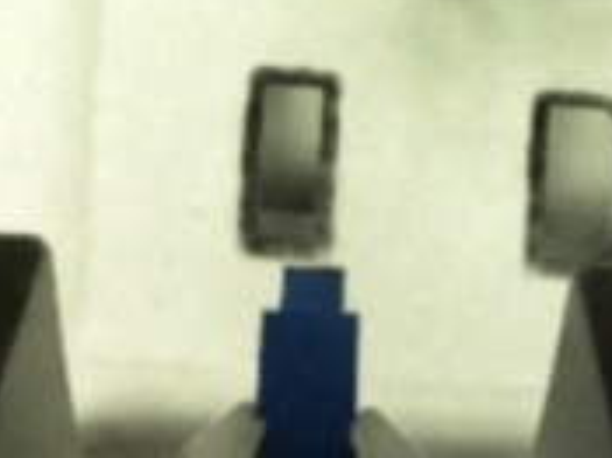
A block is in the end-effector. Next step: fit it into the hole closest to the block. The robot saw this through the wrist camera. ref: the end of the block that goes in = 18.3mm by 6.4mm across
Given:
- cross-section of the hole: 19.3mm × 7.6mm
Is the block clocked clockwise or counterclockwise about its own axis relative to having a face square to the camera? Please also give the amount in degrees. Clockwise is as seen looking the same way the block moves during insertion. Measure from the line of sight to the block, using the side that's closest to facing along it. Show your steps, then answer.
Across its leading end, its midline runs from (282, 349) to (343, 351)
Square to the camera, that would run from (282, 347) to (343, 352)
So it's rolled about 3° counterclockwise
Final answer: counterclockwise, 3°

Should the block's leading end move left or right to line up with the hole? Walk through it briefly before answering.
Leading end at (313, 350), hole at (288, 163)
Gap along the axis ≈ 29.7 mm
Pushed straight in, it lands at (319, 242)
Its miss has a component of 38.6 px right
Scale that way ≈ 8.02 px/mm
Offset = 38.6 / 8.02 = 4.8 mm
Final answer: left

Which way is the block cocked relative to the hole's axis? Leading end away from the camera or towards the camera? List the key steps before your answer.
If it were straight, the block would be seen about 24° from end-on
It's seen about 31° from end-on
Its rear end leans 31 - 24 = 7° away from the camera, so its leading end points towards the camera
Final answer: towards

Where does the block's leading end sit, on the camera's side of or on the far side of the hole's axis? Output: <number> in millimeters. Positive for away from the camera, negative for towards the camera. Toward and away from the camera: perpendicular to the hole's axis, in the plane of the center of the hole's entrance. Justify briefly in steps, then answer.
Leading end at (313, 350), hole at (288, 163)
Gap along the axis ≈ 29.7 mm
Pushed straight in, it lands at (319, 242)
Its miss has a component of 75.4 px away from the camera
Scale that way ≈ 8.1 px/mm
Offset = 75.4 / 8.1 = 9.3 mm
Final answer: 9.3

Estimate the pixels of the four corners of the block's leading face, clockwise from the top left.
(284, 265), (345, 267), (341, 433), (281, 431)

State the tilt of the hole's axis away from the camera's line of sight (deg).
18°

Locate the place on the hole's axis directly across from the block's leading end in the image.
(276, 256)
